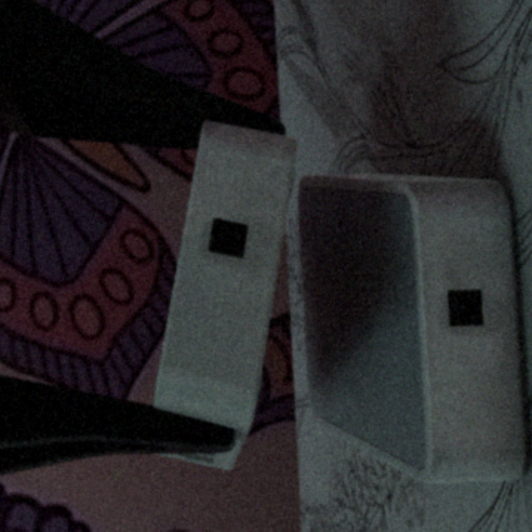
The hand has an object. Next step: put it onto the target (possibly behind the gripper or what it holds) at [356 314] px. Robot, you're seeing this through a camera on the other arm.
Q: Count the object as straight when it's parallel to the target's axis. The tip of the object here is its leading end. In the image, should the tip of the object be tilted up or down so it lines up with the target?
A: up
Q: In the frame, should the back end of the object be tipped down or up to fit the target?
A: down
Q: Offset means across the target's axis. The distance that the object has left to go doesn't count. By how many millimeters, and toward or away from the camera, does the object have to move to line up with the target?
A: 4.2 mm away from the camera.
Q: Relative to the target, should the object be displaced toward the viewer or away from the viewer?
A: Away from the viewer
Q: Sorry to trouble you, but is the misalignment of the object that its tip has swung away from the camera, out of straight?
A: No
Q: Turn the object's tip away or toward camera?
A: away
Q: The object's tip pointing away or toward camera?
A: toward
